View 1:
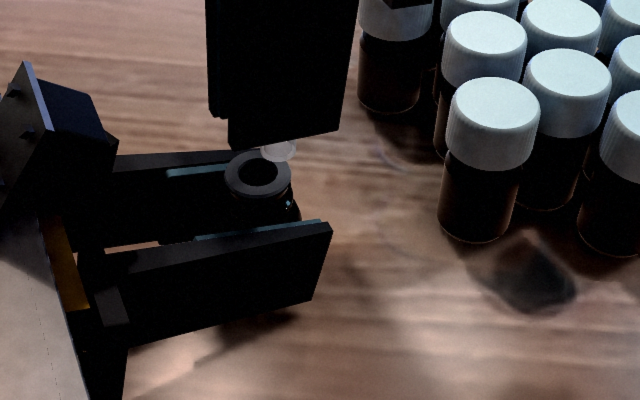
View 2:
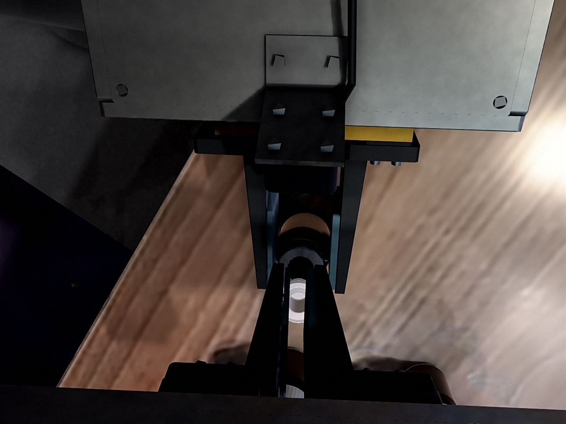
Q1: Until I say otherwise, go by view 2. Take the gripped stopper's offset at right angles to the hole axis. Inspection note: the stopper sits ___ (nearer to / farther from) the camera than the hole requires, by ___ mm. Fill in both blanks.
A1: Farther from, 6 mm

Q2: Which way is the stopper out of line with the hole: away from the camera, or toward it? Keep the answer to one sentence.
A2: It is out of line away from the camera.

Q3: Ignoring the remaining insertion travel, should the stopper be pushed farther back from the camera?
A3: No.

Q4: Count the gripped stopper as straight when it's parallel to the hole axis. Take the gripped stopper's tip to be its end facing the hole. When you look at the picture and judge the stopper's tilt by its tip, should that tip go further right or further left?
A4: The tip should go further right.

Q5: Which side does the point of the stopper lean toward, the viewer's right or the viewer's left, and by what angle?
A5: The viewer's left, 3°
